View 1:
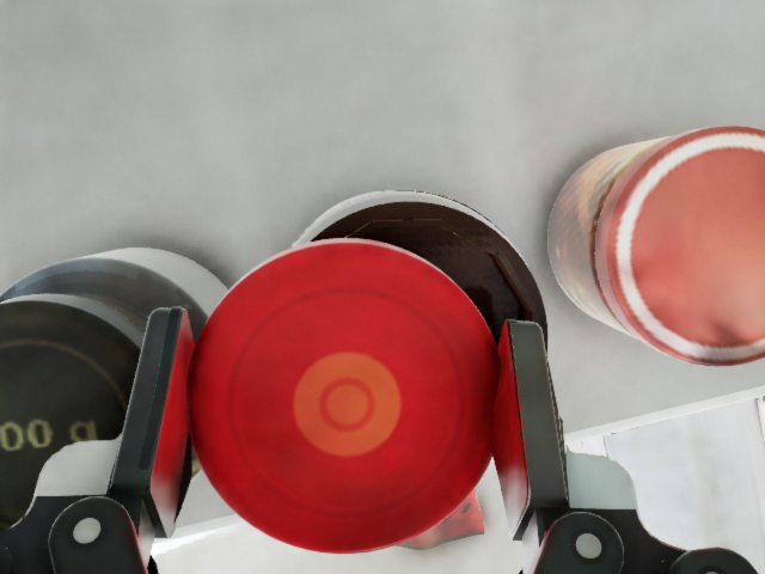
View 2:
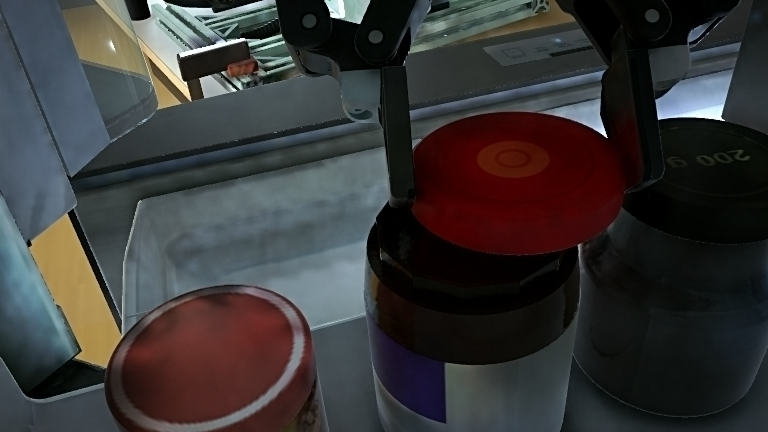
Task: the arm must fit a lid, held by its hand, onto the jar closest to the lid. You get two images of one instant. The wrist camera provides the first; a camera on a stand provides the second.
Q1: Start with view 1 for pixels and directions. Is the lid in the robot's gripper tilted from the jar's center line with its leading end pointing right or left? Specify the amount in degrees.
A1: Left, 1.2°
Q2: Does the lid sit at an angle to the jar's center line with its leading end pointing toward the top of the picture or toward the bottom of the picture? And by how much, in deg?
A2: Up, 1.3°
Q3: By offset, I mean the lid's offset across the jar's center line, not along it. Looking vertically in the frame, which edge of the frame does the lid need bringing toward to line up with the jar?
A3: The top edge
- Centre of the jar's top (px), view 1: x=411, y=349
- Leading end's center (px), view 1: x=346, y=389
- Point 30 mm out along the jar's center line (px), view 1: x=424, y=381
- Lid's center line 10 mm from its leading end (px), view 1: x=347, y=403
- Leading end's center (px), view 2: x=511, y=189
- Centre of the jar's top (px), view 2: x=470, y=222
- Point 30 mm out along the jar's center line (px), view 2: x=471, y=134
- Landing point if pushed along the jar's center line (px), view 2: x=511, y=203
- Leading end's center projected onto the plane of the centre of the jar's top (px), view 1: x=346, y=384
